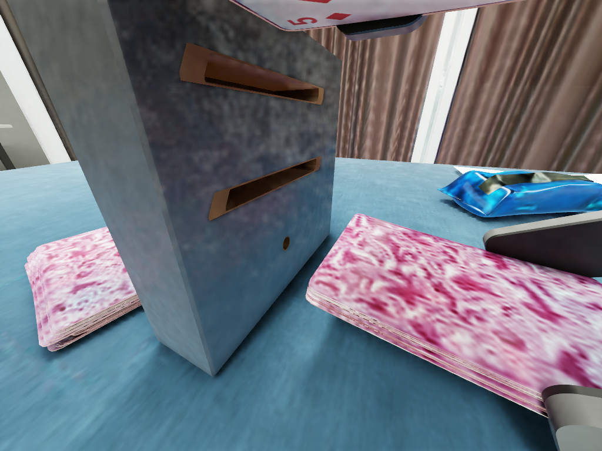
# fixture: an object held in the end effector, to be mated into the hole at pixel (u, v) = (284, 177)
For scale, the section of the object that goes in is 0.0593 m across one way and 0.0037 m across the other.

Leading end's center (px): (335, 244)
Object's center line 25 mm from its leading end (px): (401, 266)
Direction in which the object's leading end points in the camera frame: [-0.88, -0.29, 0.38]

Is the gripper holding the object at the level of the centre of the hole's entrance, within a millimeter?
No
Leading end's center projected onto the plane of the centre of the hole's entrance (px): (289, 232)

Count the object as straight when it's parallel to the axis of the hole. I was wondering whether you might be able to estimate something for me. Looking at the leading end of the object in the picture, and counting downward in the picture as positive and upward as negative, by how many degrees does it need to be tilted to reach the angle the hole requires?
+5.2°

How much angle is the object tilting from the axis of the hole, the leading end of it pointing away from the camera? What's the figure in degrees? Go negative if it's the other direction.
-1.0

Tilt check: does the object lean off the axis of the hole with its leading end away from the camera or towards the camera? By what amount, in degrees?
1.0° towards

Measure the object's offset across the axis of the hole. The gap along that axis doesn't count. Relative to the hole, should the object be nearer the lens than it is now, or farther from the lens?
Nearer

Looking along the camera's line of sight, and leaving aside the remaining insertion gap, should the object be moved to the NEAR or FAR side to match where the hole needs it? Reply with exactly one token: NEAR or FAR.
NEAR
